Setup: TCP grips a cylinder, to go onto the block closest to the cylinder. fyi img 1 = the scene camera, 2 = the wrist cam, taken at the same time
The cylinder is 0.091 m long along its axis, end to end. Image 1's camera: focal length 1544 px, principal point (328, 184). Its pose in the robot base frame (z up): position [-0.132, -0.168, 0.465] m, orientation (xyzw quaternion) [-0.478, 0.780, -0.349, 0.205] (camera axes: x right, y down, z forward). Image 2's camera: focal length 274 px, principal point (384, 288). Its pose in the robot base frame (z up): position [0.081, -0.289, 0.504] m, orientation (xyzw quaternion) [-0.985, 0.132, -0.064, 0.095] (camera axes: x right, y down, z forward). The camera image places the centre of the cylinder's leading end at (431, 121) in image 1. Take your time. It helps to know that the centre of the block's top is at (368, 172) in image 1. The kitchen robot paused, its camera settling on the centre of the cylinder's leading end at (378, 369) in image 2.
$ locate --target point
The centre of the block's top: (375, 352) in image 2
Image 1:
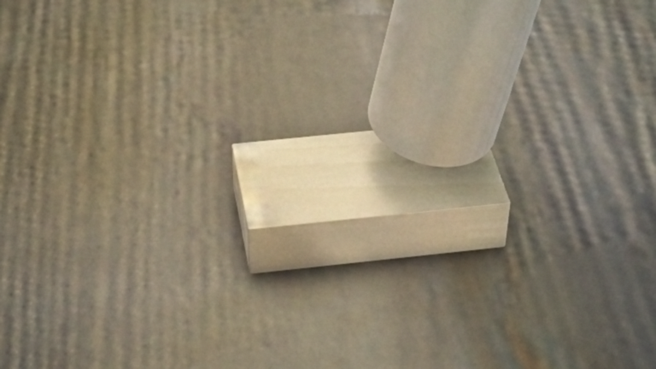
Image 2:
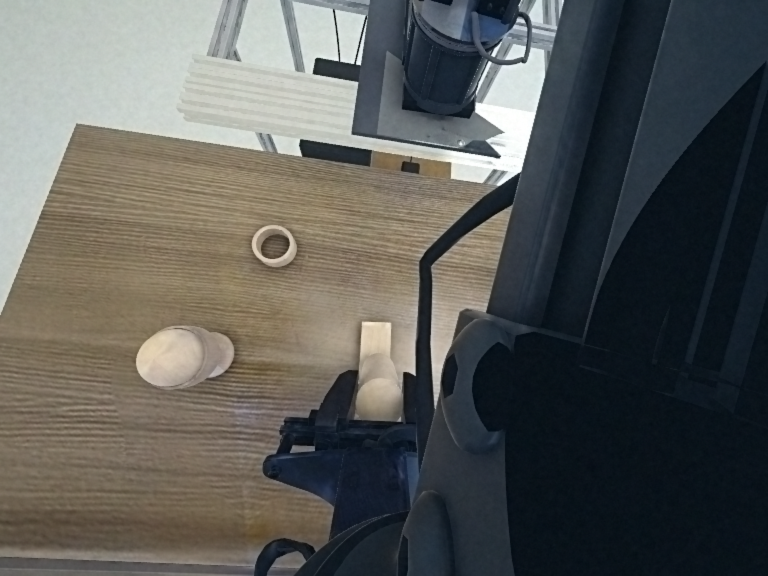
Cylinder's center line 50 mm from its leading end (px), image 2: (378, 384)
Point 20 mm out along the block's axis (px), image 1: (371, 105)
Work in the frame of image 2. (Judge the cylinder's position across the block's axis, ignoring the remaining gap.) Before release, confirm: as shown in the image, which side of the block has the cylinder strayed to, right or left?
Right
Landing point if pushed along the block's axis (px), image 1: (429, 158)
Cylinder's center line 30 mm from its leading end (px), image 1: (461, 19)
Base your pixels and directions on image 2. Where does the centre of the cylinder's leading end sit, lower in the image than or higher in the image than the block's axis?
Lower
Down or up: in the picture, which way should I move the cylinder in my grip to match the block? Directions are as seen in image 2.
up
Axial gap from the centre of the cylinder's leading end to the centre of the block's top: 11.4 mm
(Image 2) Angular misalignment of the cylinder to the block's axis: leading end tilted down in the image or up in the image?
Up
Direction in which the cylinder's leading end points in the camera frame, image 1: [-0.16, 0.70, 0.70]
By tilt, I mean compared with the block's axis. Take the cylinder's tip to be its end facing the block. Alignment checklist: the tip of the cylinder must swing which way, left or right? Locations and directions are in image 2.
left
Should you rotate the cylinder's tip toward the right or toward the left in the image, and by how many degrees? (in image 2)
Toward the left, 4°
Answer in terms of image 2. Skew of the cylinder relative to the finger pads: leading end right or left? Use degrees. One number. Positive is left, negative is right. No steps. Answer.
+1
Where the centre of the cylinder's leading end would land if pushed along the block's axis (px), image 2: (377, 368)
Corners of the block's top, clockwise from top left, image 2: (361, 321), (391, 322), (389, 385), (358, 384)
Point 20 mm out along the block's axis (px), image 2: (376, 353)
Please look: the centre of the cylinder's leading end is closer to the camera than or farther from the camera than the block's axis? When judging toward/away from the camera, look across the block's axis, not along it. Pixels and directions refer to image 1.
Farther
